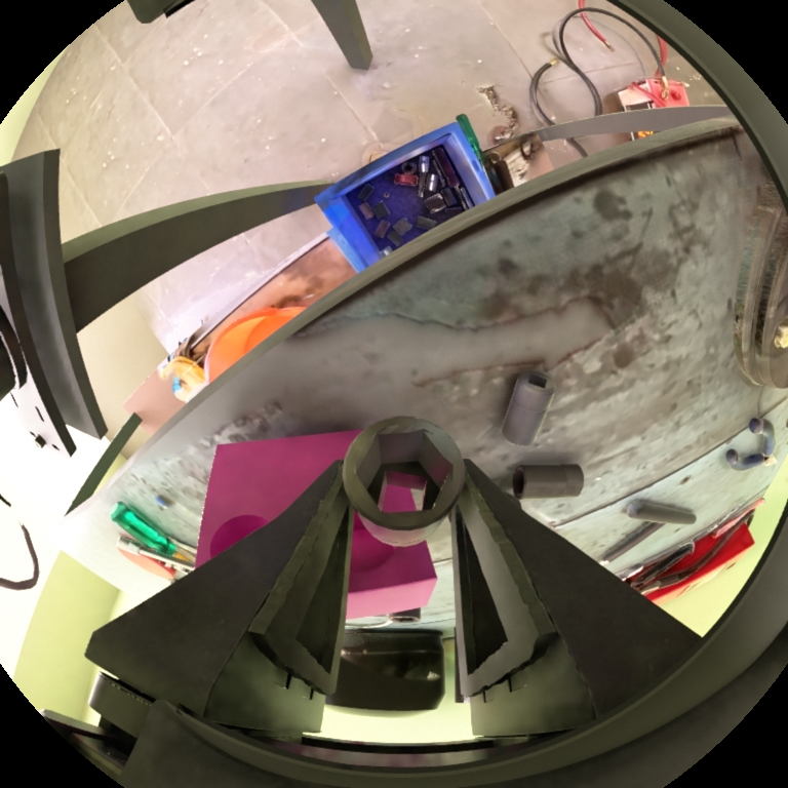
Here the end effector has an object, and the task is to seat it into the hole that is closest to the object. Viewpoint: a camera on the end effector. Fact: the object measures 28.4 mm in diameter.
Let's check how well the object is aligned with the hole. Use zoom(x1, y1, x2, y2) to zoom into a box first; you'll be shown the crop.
zoom(280, 380, 590, 690)
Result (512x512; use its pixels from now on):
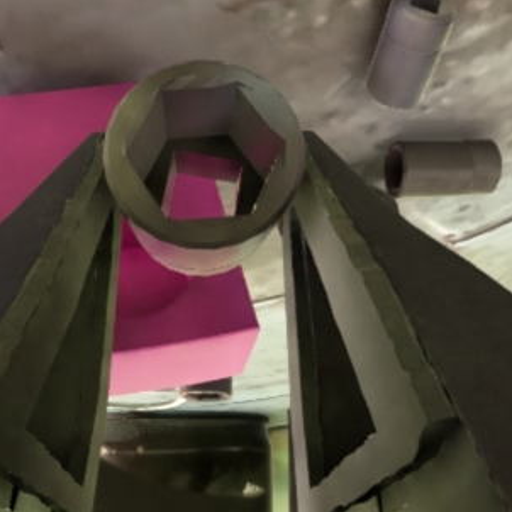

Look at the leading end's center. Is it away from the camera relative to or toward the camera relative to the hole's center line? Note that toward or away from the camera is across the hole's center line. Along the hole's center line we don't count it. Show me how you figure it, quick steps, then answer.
Leading end at x=201, y=207, hole at x=129, y=258
Gap along the axis ≈ 25.3 mm
Pushed straight in, it lands at x=196, y=263
Its miss has a component of 6.3 px toward the camera
Scale that way ≈ 3.59 px/mm
Offset = 6.3 / 3.59 = 1.8 mm
Answer: toward

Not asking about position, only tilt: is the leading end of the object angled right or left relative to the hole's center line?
right

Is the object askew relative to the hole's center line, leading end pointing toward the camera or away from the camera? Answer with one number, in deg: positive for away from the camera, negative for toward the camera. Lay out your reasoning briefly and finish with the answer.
If it were straight, the object would be seen about 33° from end-on
It's seen about 13° from end-on
Its rear end leans 33 - 13 = 20° toward the camera, so its leading end points away from the camera
Answer: 20

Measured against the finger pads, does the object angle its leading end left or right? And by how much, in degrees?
0°

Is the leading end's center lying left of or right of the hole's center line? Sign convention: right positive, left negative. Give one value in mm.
16.3

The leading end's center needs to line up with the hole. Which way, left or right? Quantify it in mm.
left, 16.3 mm
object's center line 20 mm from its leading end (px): x=202, y=181
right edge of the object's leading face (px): x=270, y=202
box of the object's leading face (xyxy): [131, 142, 270, 276]
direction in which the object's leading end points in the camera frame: [0.01, 0.53, 0.85]
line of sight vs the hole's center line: 28°
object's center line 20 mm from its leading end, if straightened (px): x=205, y=146
